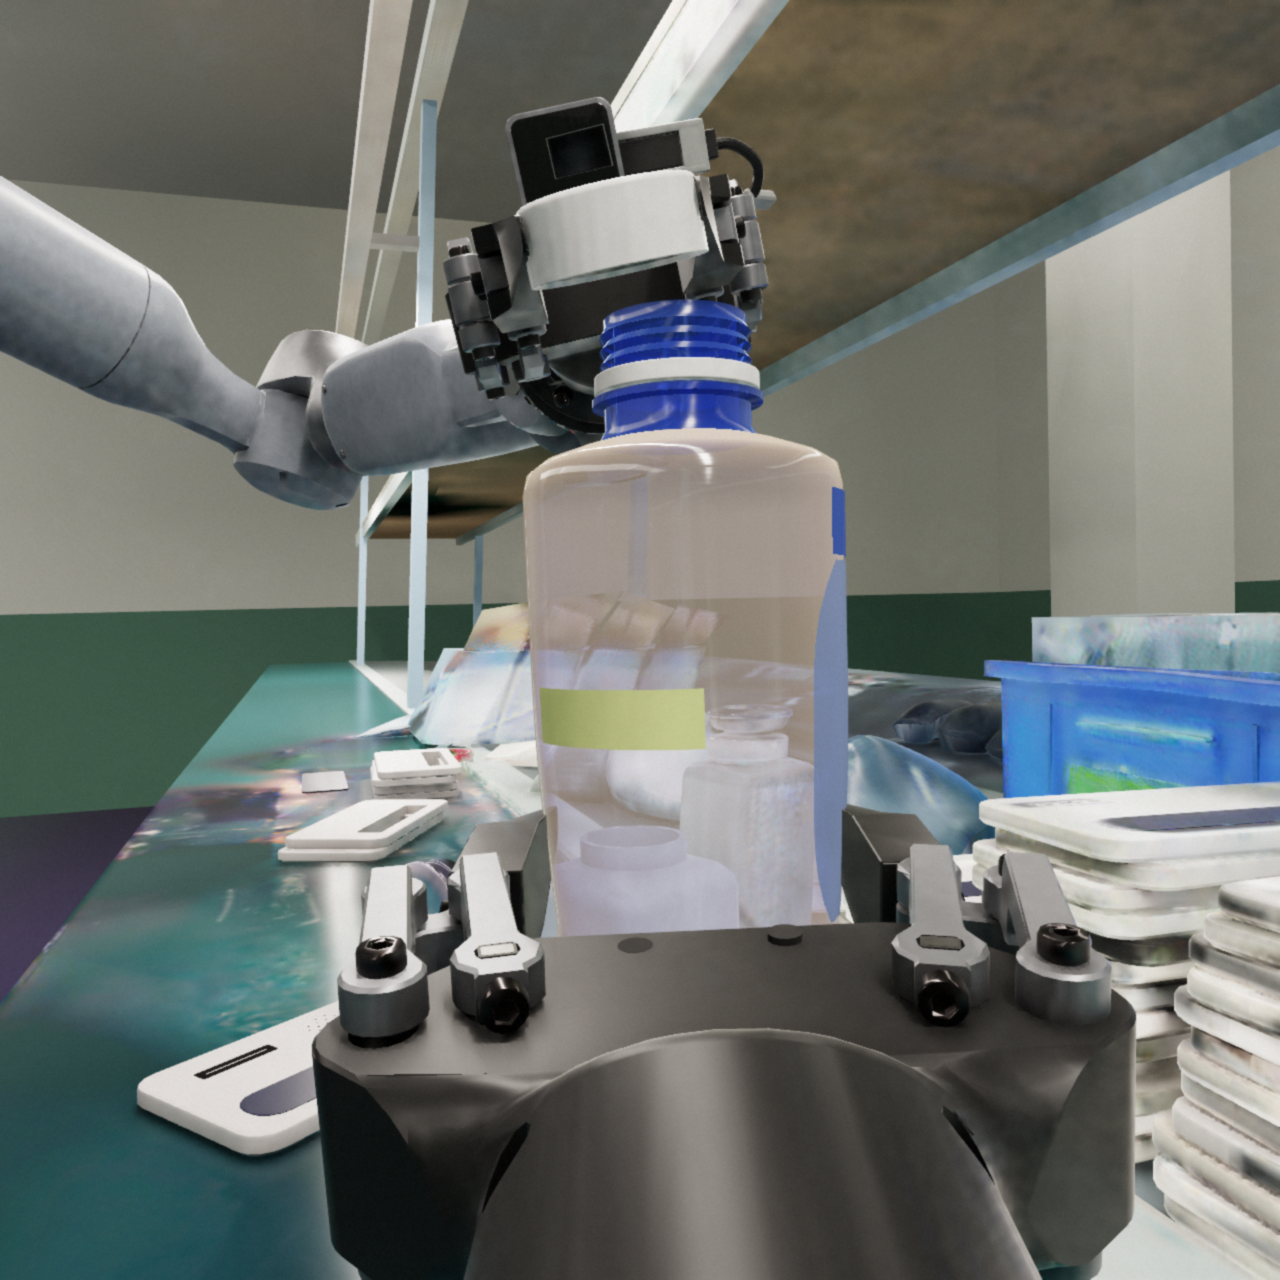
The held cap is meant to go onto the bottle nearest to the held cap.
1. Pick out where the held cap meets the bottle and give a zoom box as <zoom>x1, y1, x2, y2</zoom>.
<zoom>400, 80, 800, 480</zoom>
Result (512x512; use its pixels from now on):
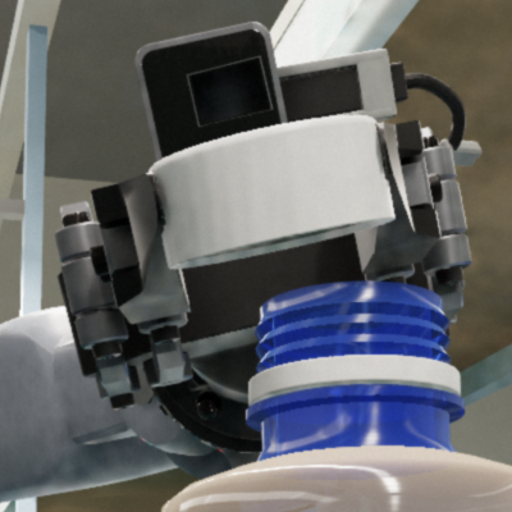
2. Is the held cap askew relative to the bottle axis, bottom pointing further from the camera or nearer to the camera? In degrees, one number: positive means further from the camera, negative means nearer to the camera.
15.6
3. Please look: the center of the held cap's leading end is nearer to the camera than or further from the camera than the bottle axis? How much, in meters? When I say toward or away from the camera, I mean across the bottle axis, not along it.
nearer, 0.0066 m
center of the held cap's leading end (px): (281, 244)
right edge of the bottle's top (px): (443, 304)
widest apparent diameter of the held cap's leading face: 232 px
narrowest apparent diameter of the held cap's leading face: 12 px
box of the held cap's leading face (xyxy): [168, 218, 395, 269]
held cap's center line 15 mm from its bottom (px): (261, 144)
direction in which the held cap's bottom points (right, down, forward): [0.20, 0.94, 0.29]
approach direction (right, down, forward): [0.03, 1.00, 0.03]
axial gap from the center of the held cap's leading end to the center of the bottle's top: 0.0085 m
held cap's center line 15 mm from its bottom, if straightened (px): (279, 149)
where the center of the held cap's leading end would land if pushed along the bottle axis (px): (283, 298)
